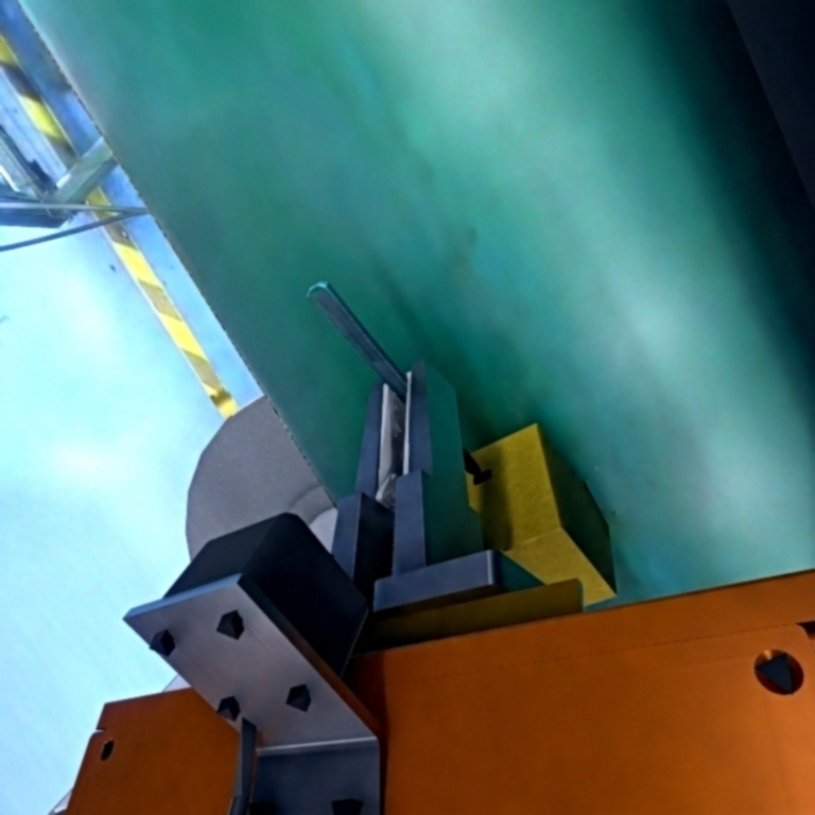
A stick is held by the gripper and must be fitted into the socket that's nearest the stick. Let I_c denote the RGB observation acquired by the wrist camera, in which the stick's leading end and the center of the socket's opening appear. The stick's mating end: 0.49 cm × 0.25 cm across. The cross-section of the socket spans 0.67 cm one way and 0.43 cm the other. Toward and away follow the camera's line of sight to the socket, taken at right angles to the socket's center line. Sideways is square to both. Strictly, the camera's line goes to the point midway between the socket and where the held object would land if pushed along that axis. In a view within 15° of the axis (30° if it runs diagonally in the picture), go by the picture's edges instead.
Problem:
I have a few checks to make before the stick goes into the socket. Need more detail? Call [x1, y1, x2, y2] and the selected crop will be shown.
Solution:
[420, 420, 530, 530]
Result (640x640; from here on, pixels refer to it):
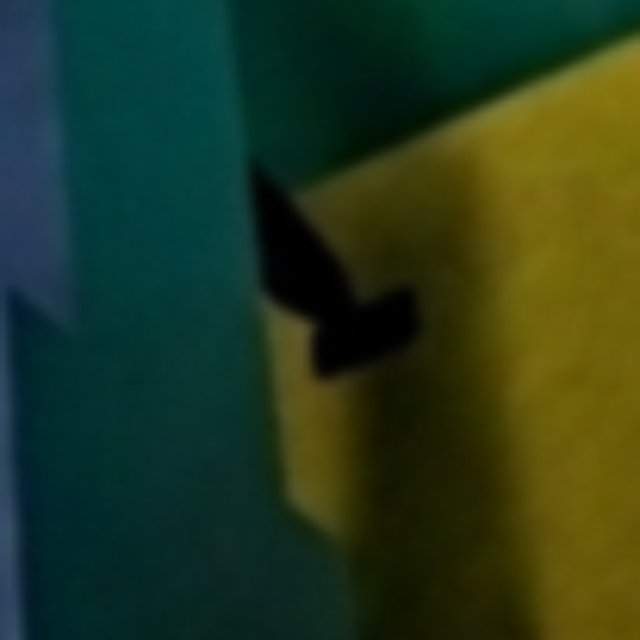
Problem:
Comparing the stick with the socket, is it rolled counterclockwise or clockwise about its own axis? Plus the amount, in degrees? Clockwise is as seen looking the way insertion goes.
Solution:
14.1° clockwise
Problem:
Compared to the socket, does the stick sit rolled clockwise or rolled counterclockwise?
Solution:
Clockwise
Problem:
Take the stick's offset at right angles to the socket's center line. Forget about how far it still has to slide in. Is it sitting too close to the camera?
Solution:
No
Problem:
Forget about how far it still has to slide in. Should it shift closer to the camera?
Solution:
Yes
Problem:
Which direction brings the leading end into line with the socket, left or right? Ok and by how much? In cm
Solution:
0.04 cm right
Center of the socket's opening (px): [364, 334]
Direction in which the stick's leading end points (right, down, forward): [0.57, 0.65, 0.51]
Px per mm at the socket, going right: 18.1
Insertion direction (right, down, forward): [0.57, 0.64, 0.52]
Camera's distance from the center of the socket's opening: 18.2 cm
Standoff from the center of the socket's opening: 0.00 cm
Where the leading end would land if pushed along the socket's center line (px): [346, 325]
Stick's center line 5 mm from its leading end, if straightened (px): [300, 272]
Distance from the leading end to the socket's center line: 0.16 cm
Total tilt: 0.6°
